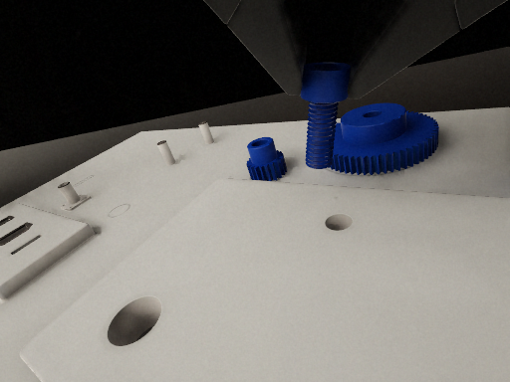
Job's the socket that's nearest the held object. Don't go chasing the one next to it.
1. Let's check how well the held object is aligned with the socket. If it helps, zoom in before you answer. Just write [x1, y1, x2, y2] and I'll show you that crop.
[190, 30, 410, 250]
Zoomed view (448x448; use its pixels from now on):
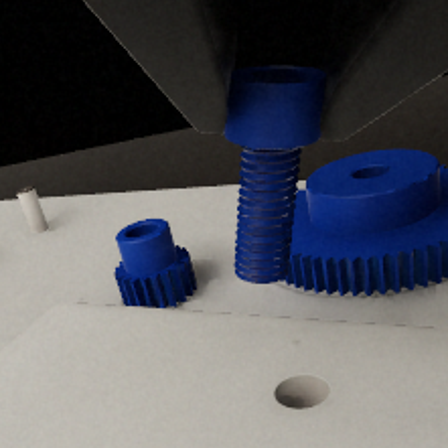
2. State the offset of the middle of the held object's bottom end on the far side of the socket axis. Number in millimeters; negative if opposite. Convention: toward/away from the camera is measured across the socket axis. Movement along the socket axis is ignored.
+0.1
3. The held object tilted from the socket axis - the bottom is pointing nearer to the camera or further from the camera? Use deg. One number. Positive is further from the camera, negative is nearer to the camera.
0
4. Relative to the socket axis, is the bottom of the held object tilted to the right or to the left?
Left
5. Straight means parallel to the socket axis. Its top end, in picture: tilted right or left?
right
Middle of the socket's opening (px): [301, 390]
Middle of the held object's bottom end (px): [260, 271]
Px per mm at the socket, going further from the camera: 3.7
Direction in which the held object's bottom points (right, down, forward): [0.04, 0.85, 0.53]
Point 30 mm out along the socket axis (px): [274, 230]
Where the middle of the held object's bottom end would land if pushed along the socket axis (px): [283, 393]
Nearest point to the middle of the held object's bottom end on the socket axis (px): [280, 267]
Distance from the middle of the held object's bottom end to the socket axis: 3.0 mm
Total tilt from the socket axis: 14°
